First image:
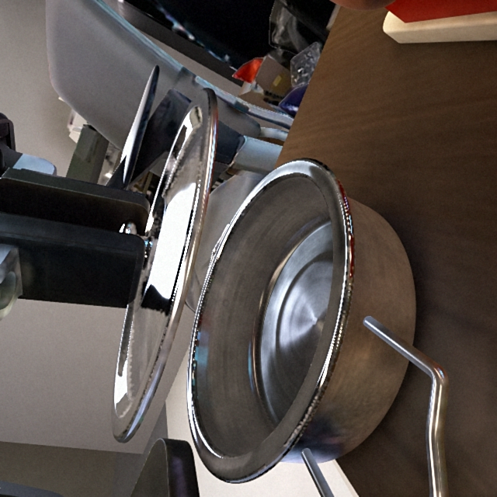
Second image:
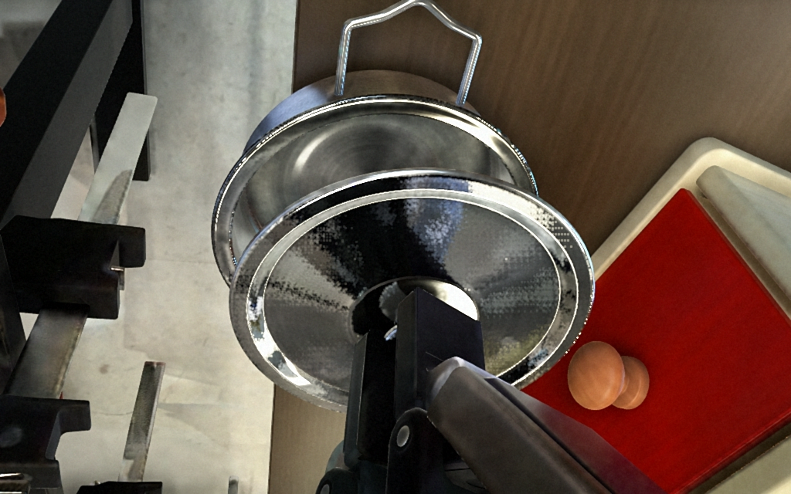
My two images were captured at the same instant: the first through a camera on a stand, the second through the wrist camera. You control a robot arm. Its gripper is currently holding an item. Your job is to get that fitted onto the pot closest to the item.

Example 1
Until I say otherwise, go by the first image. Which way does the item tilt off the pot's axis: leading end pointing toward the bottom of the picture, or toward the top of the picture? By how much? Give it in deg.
4.7° up
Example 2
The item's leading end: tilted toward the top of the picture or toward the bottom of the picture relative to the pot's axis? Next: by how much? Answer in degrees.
4.7° up
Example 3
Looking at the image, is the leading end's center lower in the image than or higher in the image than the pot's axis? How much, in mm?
5.6 mm higher
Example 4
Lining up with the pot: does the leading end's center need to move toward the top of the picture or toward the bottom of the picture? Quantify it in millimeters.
5.6 mm down
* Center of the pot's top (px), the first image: [242, 299]
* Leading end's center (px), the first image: [161, 256]
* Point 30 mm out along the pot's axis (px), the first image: [154, 273]
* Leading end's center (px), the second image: [412, 312]
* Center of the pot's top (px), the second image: [379, 243]
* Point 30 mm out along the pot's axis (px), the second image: [392, 316]
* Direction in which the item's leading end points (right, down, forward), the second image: [-0.05, -0.67, 0.74]
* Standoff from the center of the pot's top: 29.6 mm
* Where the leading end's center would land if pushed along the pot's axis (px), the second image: [398, 241]
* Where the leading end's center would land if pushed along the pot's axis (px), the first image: [247, 283]
